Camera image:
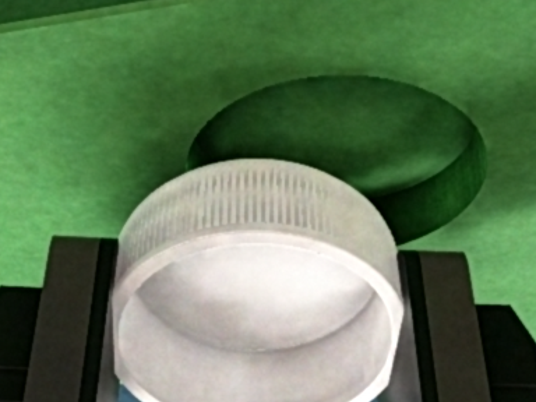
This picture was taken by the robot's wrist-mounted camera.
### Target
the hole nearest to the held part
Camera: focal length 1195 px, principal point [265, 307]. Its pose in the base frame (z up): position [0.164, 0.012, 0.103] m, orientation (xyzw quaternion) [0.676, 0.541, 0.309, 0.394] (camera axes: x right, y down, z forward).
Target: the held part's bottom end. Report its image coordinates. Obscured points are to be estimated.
[255, 256]
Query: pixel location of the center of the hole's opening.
[336, 174]
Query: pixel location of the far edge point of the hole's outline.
[332, 255]
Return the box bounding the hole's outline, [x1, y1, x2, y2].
[185, 74, 487, 254]
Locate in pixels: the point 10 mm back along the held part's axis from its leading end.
[255, 321]
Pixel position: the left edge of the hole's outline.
[186, 176]
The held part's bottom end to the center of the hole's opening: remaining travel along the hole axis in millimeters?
6.2 mm
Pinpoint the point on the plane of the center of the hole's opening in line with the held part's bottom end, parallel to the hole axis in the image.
[256, 211]
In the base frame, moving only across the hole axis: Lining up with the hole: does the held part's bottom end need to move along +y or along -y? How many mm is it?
+y, 10.2 mm
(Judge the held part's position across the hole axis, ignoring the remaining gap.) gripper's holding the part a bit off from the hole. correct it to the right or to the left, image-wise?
to the right
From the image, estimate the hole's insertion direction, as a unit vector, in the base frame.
[0.00, 0.00, -1.00]
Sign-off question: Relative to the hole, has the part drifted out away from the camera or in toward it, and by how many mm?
Out away from the camera, 7.0 mm
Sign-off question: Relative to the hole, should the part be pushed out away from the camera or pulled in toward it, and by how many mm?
In toward the camera, 7.0 mm
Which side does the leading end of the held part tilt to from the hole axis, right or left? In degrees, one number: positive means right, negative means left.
-1
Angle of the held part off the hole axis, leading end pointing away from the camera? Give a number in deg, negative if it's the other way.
13
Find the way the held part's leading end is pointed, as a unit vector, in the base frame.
[0.22, -0.07, -0.97]
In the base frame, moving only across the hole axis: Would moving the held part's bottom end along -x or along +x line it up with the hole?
-x
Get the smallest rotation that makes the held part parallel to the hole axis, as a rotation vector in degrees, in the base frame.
[4, 13, 0]
